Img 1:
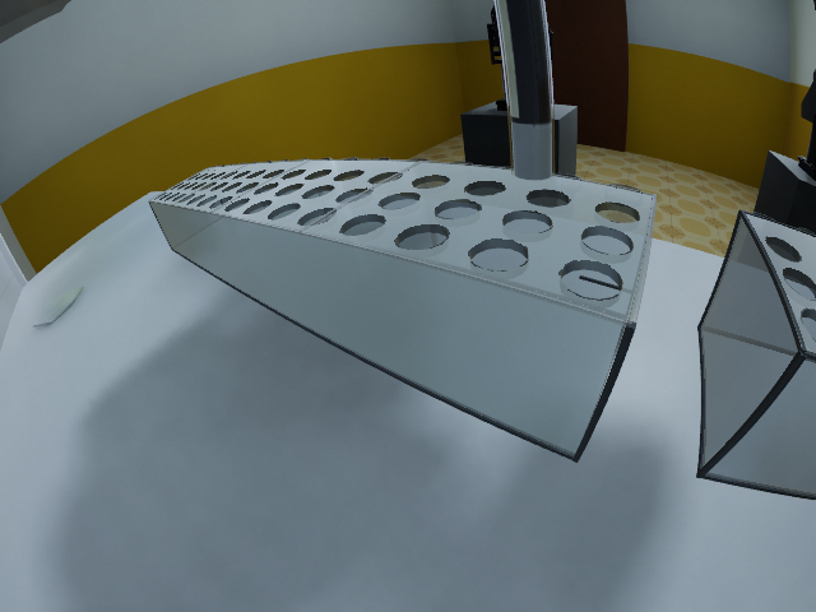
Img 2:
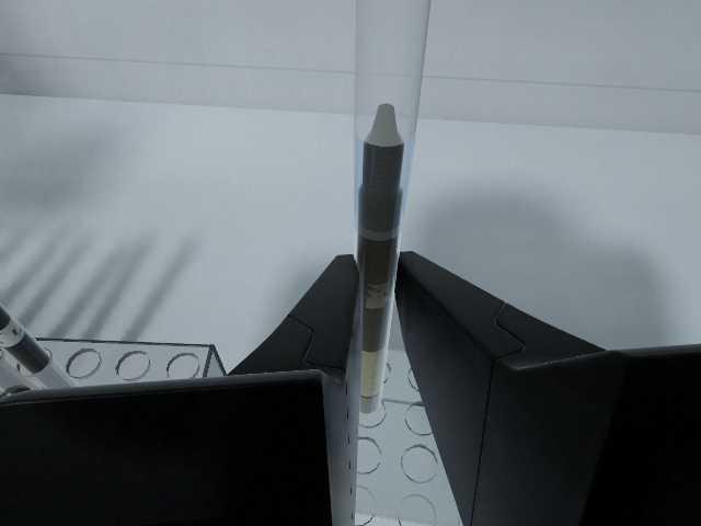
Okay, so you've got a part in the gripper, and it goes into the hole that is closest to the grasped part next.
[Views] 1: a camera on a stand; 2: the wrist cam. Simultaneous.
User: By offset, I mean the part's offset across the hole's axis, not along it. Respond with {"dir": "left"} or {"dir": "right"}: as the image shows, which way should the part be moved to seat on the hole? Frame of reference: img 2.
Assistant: {"dir": "right"}
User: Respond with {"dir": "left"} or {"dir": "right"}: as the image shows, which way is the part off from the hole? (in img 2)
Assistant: {"dir": "left"}
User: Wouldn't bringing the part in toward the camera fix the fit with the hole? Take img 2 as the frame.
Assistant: No
